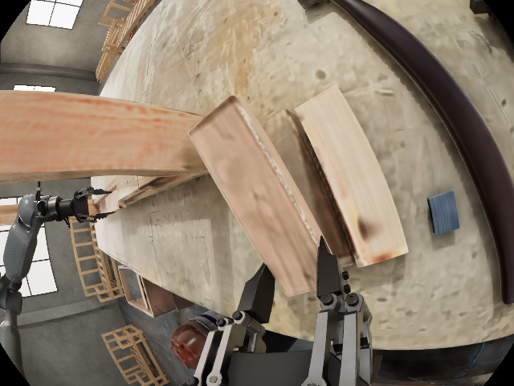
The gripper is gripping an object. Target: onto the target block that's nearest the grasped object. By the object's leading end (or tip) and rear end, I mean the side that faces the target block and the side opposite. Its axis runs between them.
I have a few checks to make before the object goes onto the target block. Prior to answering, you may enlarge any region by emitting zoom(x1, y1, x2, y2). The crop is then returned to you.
zoom(150, 50, 420, 320)
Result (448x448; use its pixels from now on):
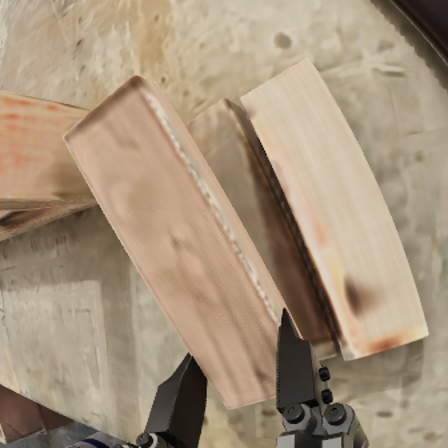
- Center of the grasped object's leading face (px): [201, 247]
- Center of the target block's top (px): [244, 236]
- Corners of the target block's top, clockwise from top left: [162, 140], [224, 95], [338, 356], [256, 378]
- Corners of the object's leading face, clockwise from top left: [88, 136], [157, 81], [313, 358], [235, 383]
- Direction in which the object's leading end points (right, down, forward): [0.34, -0.26, 0.90]
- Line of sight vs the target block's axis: 24.5°
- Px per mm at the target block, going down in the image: 1.8
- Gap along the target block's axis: 34.7 mm
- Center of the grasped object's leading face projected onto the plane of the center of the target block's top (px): [233, 242]
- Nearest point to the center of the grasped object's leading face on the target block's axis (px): [213, 240]
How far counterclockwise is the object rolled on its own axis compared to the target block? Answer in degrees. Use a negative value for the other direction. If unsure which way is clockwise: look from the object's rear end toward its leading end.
0.8
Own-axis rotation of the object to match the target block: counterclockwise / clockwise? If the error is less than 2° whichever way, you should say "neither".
neither
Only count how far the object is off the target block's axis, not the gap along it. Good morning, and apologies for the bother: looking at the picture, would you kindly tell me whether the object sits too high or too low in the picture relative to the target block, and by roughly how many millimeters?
Too low, by 2.3 mm
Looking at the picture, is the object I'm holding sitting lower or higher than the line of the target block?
lower
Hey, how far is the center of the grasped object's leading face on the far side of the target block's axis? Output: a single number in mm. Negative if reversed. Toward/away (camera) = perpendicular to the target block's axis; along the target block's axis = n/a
7.0
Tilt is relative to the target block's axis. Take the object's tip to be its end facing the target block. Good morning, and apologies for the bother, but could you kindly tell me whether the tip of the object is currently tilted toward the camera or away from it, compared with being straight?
Away
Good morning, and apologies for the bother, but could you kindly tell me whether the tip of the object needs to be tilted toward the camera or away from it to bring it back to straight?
Toward
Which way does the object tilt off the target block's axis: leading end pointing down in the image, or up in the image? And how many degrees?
13.9° up
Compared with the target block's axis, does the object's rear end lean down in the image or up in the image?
Down
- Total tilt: 18.9°
